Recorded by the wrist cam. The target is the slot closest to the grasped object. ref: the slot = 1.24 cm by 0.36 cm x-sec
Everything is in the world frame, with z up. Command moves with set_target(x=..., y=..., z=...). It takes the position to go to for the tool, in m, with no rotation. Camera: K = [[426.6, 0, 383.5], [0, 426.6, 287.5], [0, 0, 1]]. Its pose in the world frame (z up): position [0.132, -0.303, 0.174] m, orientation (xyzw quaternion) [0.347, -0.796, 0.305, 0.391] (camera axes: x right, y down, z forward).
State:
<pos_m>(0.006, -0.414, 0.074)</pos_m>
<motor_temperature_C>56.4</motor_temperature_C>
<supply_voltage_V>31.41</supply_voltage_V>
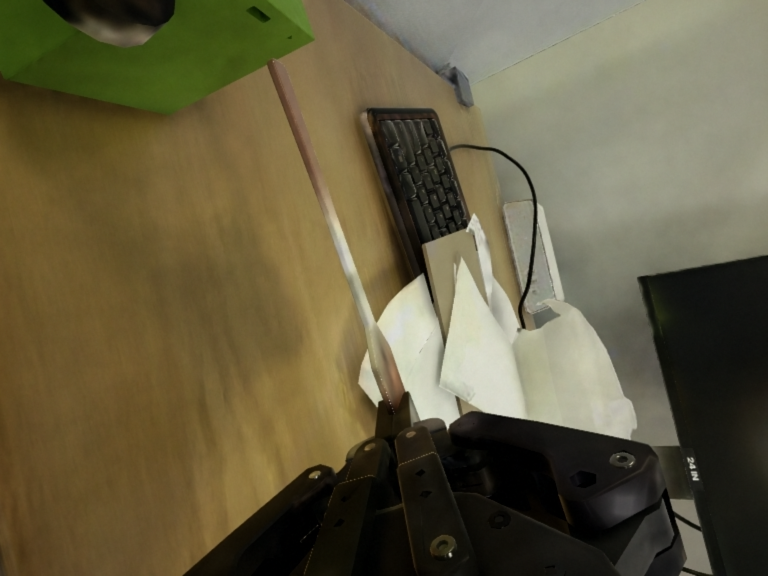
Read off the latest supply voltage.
31.41 V

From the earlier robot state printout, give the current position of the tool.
(0.006, -0.414, 0.074)
